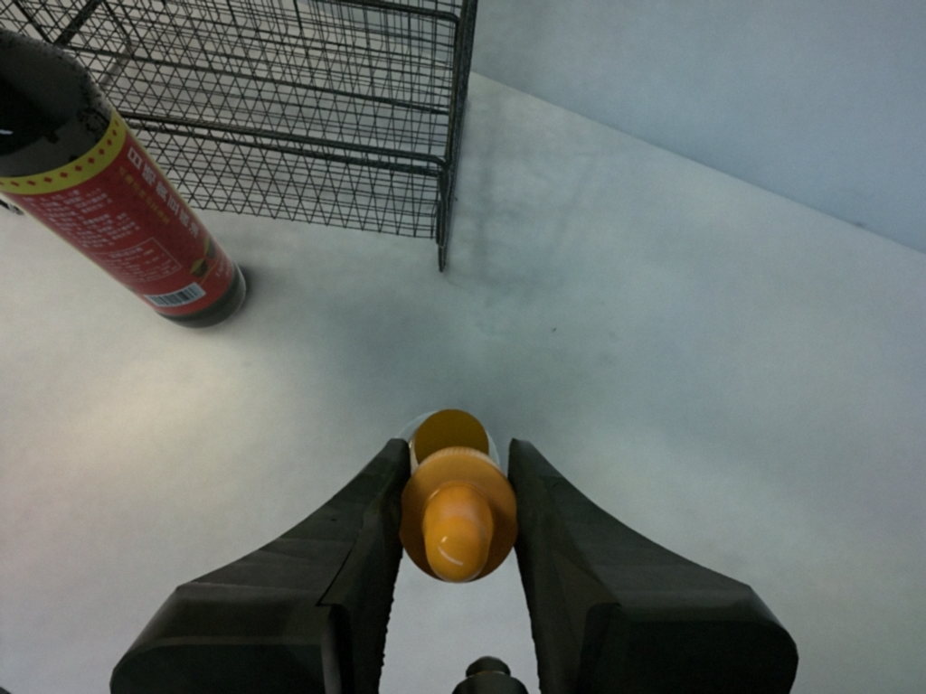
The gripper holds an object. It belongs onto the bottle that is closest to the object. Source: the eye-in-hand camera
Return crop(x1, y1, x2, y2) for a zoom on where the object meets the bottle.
crop(250, 340, 590, 680)
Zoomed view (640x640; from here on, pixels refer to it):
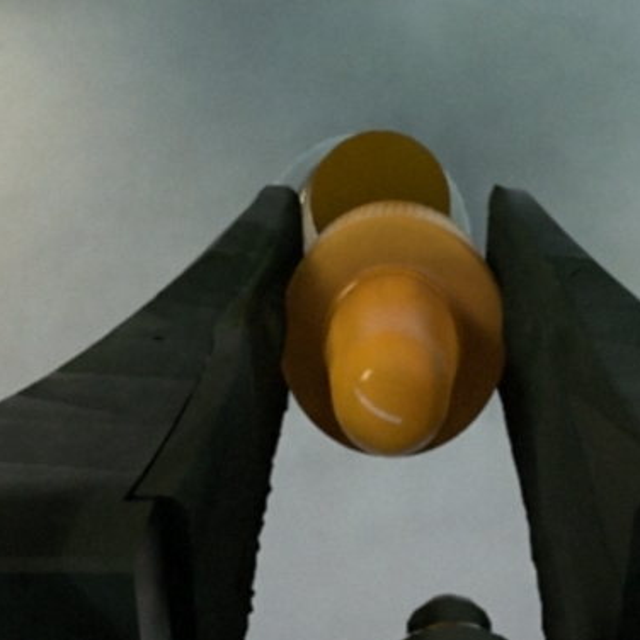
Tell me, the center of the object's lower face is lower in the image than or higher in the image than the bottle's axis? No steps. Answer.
Lower
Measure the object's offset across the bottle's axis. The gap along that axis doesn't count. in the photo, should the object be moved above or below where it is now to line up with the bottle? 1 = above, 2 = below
1
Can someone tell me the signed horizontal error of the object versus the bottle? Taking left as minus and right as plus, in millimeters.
+1.4 mm
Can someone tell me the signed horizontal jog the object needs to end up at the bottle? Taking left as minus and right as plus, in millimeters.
-1.4 mm
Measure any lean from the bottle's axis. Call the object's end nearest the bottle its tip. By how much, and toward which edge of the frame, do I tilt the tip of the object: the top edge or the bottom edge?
13° toward the bottom edge
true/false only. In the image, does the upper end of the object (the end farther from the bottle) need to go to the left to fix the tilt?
false
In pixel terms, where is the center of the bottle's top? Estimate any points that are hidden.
(380, 199)
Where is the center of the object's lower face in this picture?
(393, 303)
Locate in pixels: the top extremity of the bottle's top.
(381, 129)
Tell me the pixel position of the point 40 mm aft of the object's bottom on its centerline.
(391, 386)
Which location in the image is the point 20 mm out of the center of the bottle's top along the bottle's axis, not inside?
(388, 179)
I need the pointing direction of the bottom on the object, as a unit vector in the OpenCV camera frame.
[0.00, 0.17, 0.99]
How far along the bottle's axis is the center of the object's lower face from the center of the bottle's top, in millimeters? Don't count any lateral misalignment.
Hard to tell from nearly end-on: about 9 to 24 mm. A side view would settle it.
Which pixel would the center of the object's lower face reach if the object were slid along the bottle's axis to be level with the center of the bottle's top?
(387, 305)
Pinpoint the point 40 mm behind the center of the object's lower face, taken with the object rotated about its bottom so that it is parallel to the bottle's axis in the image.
(423, 293)
